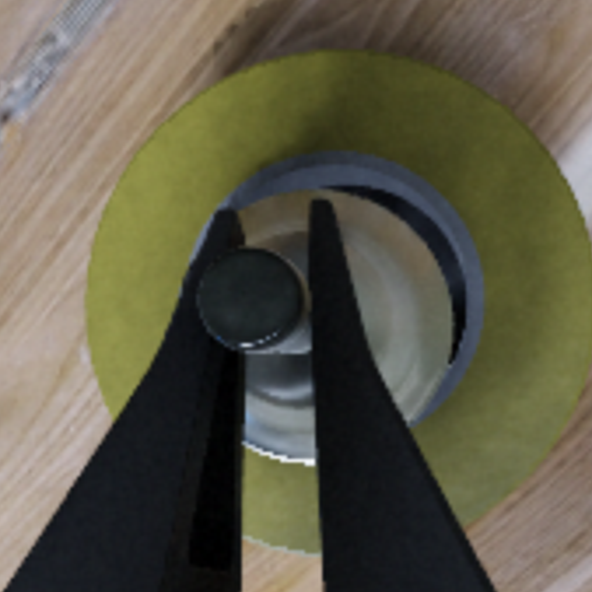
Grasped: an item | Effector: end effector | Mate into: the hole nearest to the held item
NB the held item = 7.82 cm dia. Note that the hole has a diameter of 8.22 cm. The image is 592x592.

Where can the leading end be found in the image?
[312, 325]
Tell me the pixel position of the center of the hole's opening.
[330, 298]
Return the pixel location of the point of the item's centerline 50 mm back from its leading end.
[297, 319]
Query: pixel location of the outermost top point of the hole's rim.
[330, 164]
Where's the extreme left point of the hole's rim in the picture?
[197, 297]
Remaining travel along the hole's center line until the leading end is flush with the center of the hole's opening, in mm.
Unclear when looking along the axis: roughly 4 to 29 mm. A look from the side would settle it.
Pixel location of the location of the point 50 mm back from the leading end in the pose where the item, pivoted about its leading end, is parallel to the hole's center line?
[275, 319]
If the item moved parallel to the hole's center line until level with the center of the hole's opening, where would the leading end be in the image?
[320, 327]
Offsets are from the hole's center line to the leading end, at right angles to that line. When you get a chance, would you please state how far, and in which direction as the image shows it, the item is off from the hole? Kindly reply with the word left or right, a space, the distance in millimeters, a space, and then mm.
left 3.0 mm
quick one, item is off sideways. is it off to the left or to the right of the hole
to the left
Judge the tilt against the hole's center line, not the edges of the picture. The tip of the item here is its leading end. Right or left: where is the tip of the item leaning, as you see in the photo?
left
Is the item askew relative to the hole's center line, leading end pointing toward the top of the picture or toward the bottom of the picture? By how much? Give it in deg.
0°
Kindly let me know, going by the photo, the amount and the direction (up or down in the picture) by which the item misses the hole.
Down, 8.6 mm
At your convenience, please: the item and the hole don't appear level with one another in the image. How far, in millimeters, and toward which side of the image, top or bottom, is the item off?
Toward the bottom, 8.6 mm
